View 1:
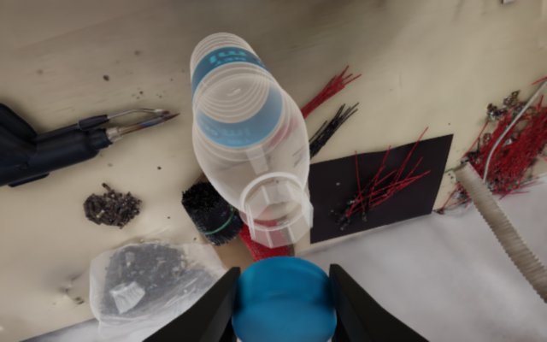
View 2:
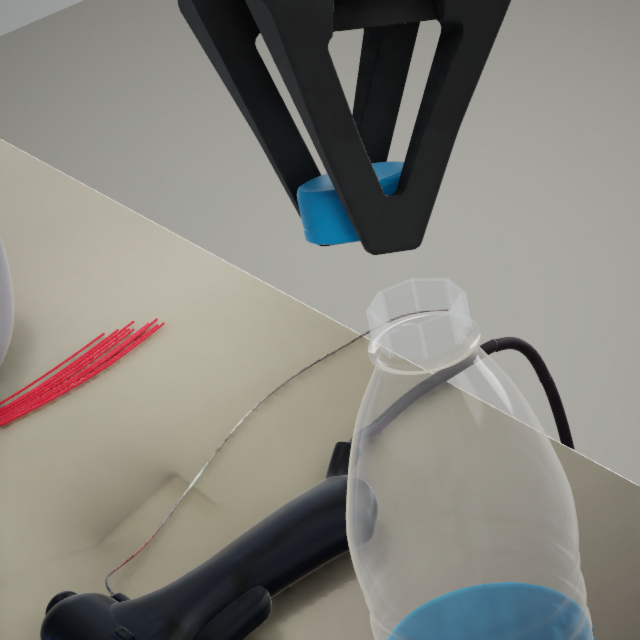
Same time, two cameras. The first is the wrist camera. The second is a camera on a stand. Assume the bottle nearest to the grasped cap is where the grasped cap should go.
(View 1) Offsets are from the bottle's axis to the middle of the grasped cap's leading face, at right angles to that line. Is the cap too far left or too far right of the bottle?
left
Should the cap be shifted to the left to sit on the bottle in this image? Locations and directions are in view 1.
No
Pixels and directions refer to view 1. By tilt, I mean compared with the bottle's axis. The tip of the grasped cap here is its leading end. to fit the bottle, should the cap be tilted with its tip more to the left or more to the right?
left
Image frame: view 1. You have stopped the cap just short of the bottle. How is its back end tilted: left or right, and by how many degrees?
Left, 13°
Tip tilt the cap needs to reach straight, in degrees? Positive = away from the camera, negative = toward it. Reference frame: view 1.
-8°
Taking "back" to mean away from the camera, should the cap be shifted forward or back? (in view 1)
forward
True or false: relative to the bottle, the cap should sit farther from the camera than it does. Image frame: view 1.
False
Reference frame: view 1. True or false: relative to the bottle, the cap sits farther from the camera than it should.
True
